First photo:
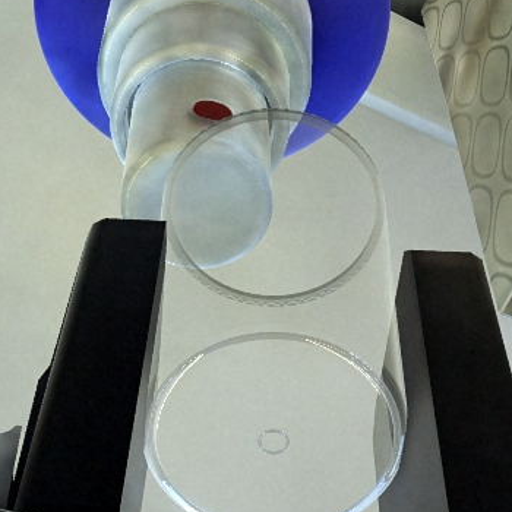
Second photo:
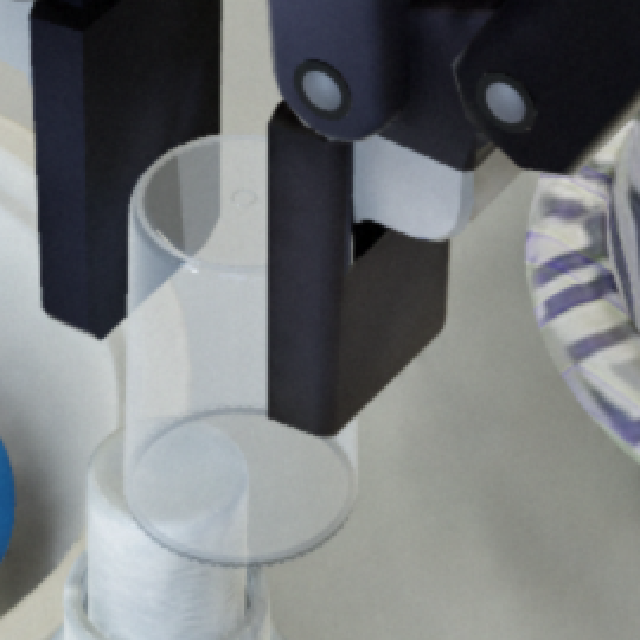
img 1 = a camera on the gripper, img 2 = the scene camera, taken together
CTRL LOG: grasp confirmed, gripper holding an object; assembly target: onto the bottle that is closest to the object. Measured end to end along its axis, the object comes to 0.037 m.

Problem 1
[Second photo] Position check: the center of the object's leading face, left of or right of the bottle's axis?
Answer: Right
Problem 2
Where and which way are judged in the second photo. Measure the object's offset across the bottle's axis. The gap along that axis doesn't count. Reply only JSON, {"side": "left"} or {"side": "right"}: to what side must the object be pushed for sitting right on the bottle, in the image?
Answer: {"side": "left"}
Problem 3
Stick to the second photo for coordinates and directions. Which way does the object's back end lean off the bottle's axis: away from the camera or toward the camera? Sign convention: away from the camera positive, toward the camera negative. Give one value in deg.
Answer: +1
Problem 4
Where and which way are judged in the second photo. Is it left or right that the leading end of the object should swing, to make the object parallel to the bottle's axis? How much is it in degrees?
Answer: 0°
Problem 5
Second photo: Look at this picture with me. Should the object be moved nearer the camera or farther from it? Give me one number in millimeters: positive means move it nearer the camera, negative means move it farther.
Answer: -3.6 mm
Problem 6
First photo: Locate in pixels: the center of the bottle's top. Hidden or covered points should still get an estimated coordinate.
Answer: (196, 208)
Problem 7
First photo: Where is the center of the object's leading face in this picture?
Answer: (273, 209)
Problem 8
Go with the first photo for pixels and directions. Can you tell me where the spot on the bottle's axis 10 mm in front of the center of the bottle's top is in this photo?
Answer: (191, 261)
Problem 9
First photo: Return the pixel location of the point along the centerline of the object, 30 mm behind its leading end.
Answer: (273, 387)
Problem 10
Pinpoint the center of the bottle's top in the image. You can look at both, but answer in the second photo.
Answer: (167, 468)
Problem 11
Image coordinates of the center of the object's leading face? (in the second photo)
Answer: (240, 486)
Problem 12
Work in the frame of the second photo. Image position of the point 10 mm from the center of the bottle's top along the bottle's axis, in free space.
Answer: (165, 395)
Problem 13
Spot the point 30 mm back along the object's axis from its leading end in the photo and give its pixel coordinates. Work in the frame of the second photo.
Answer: (243, 254)
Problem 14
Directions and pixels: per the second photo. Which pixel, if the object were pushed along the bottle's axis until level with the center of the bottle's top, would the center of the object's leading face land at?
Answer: (240, 492)
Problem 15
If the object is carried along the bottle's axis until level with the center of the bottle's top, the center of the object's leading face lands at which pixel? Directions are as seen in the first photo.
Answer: (273, 204)
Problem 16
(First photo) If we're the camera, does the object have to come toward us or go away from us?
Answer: away from us
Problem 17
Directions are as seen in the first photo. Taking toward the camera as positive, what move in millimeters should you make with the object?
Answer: -0.9 mm
